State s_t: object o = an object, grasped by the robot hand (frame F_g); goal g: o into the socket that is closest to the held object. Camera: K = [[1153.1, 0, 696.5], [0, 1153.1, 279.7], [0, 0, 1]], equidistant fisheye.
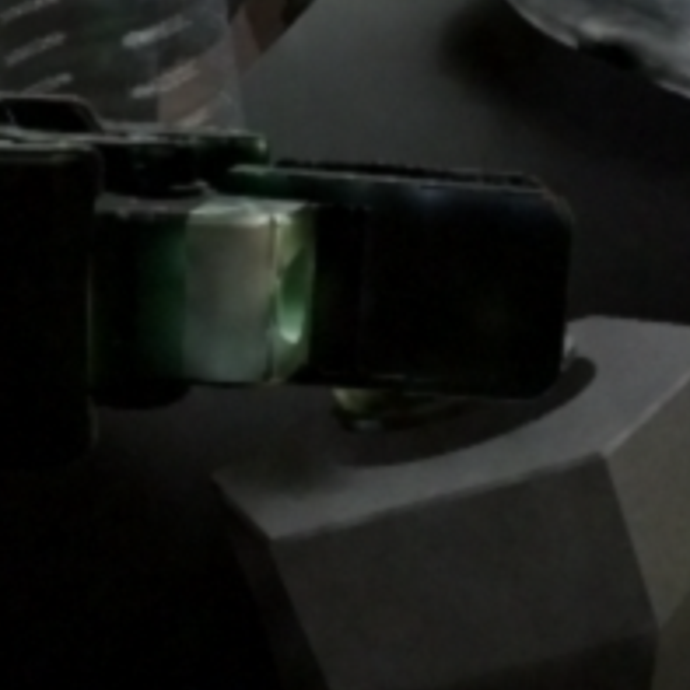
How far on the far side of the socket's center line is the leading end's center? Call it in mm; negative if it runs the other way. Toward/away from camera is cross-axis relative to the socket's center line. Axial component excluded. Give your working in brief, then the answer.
Leading end at (454, 388), socket at (460, 407)
Gap along the axis ≈ 1.8 mm
Pushed straight in, it lands at (459, 401)
Its miss has a component of 5.8 px away from the camera
Scale that way ≈ 2.01 px/mm
Offset = 5.8 / 2.01 = 2.9 mm
So: 2.9

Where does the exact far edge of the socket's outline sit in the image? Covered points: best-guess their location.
(450, 376)

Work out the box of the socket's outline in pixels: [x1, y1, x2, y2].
[326, 355, 596, 467]

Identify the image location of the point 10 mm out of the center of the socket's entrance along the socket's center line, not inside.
(435, 331)

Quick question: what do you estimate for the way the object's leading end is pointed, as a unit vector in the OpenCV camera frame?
[0.23, 0.95, 0.20]

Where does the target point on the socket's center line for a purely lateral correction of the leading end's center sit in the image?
(455, 393)
